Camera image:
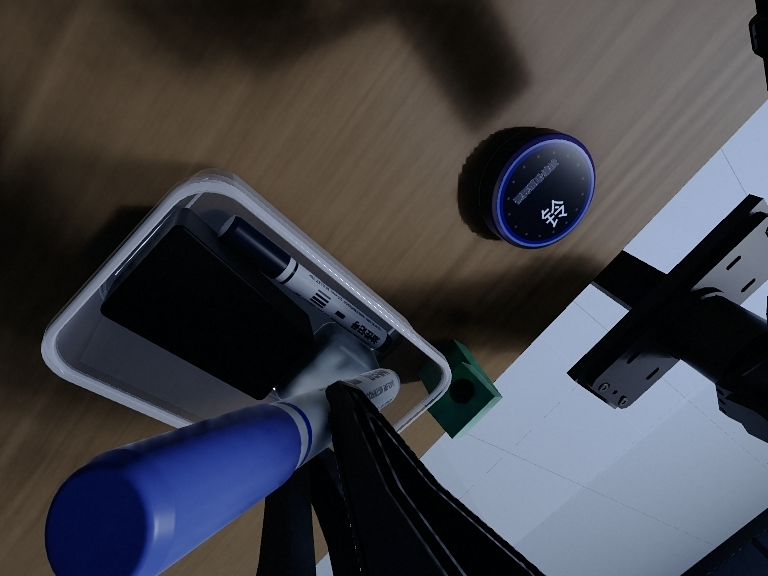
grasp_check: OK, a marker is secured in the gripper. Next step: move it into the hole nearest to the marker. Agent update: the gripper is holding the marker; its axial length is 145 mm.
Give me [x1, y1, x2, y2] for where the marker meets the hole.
[320, 310, 500, 490]
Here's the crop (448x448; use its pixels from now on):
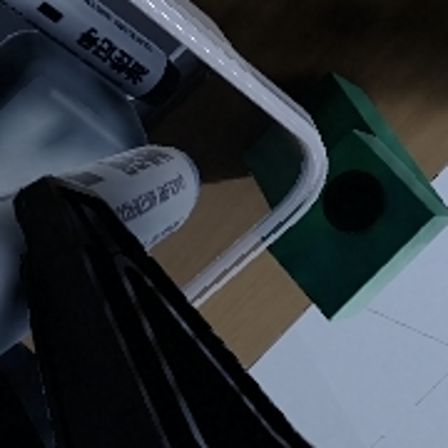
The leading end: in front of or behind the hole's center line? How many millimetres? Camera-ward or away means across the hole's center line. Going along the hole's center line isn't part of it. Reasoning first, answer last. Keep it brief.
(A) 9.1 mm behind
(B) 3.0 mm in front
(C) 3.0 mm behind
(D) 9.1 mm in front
Leading end at (161,186), hole at (352,201)
Gap along the axis ≈ 117.9 mm
Pushed straight in, it lands at (341,206)
Its miss has a component of 10.8 px away from the viewer
Scale that way ≈ 3.58 px/mm
Offset = 10.8 / 3.58 = 3.0 mm
Answer: C
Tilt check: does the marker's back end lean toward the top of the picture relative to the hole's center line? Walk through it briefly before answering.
Leading end at (161,186)
50 mm back along its center line: (68,234)
If it were straight, that would be at (10,170)
The difference has a component of 56.5 px toward the bottom of the picture
At about 7.5 px/mm, that's 56.5 / 7.5 = 7.5 mm
Its back end leans asin(7.5 / 50) = 9° that way, so its leading end points toward the top of the picture
Answer: No
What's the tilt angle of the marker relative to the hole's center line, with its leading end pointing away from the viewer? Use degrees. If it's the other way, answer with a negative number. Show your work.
Leading end at (161,186)
50 mm back along its center line: (68,234)
If it were straight, that would be at (10,170)
The difference has a component of 60.0 px toward the viewer
At about 6.25 px/mm, that's 60.0 / 6.25 = 9.6 mm
Its back end leans asin(9.6 / 50) = 11° that way, so its leading end points away from the viewer
Answer: 11
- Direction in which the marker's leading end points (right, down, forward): [0.25, 0.08, 0.96]
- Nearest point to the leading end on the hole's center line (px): (177,178)
